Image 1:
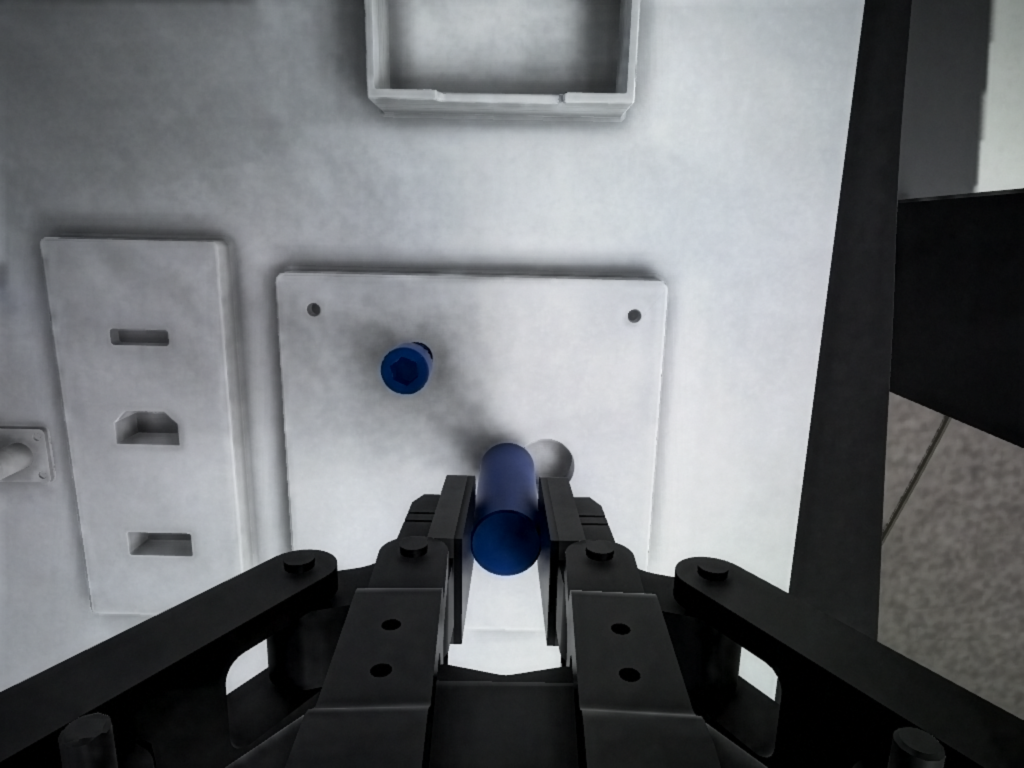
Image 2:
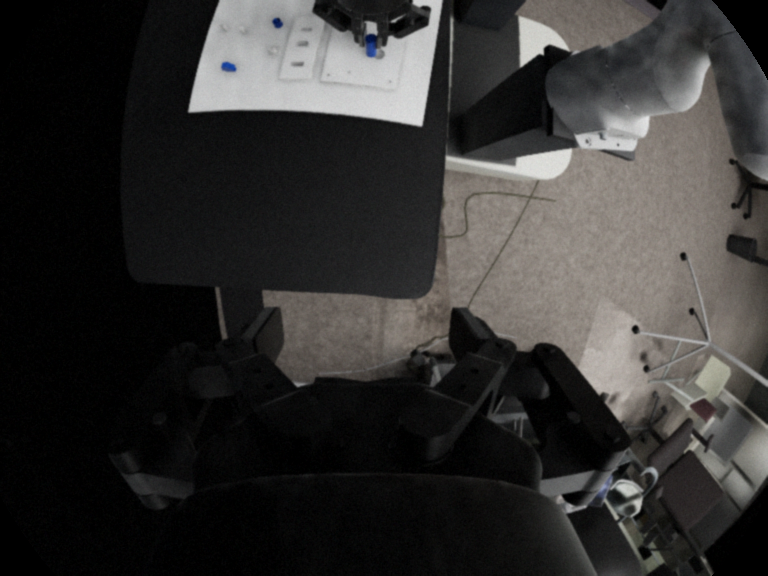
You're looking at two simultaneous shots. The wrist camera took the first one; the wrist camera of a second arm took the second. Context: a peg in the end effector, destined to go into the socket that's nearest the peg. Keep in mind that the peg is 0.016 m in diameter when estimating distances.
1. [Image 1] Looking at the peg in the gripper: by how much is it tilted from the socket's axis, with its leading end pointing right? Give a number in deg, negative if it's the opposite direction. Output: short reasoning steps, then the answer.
Leading end at (507, 468)
30 mm back along its center line: (506, 509)
If it were straight, that would be at (505, 510)
The difference has a component of 1.5 px right
At about 3.98 px/mm, that's 1.5 / 3.98 = 0.4 mm
Its tail end leans asin(0.4 / 30) = 1° that way, so its leading end points left
So: -1
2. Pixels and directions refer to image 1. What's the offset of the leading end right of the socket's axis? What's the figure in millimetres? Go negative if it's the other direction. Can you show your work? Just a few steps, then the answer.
Leading end at (507, 468), socket at (544, 466)
Gap along the axis ≈ 0.7 mm
Pushed straight in, it lands at (507, 467)
Its miss has a component of 37.6 px left
Scale that way ≈ 3.36 px/mm
Offset = 37.6 / 3.36 = 11.2 mm
So: -11.2
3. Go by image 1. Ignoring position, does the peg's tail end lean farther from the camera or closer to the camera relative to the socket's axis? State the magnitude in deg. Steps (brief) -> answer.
Leading end at (507, 468)
30 mm back along its center line: (506, 509)
If it were straight, that would be at (505, 510)
The difference has a component of 0.6 px closer to the camera
At about 3.7 px/mm, that's 0.6 / 3.7 = 0.2 mm
Its tail end leans asin(0.2 / 30) = 0° that way
So: 0°
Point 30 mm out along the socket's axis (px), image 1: (549, 508)
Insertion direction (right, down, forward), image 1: [0.01, -0.22, 0.97]
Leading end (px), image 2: (371, 53)
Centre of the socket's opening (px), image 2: (378, 54)
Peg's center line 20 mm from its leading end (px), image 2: (371, 47)
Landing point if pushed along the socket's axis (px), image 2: (371, 53)
